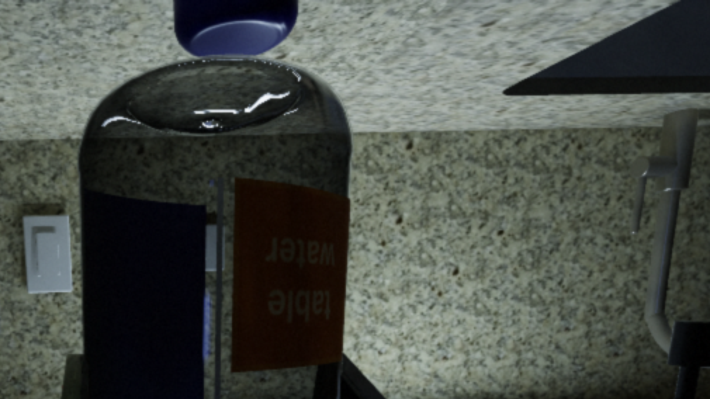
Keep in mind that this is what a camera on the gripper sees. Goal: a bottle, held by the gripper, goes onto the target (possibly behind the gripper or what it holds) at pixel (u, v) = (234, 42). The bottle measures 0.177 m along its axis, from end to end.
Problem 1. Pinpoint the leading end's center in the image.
(211, 98)

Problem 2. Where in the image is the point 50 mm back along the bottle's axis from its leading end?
(208, 296)

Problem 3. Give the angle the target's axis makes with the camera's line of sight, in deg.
68°

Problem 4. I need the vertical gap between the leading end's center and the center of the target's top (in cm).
1.32 cm

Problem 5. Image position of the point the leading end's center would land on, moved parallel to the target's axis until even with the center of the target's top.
(211, 41)

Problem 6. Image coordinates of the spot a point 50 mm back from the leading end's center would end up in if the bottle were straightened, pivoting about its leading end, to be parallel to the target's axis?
(212, 296)

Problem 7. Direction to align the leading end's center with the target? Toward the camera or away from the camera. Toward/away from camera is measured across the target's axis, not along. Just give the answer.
Away

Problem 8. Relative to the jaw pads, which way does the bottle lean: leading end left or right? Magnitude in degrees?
0°

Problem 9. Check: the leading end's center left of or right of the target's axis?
Left

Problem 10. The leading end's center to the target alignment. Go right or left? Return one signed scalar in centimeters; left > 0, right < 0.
-0.58

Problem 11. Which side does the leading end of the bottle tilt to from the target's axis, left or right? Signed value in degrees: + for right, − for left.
1

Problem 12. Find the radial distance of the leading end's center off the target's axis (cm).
0.62 cm
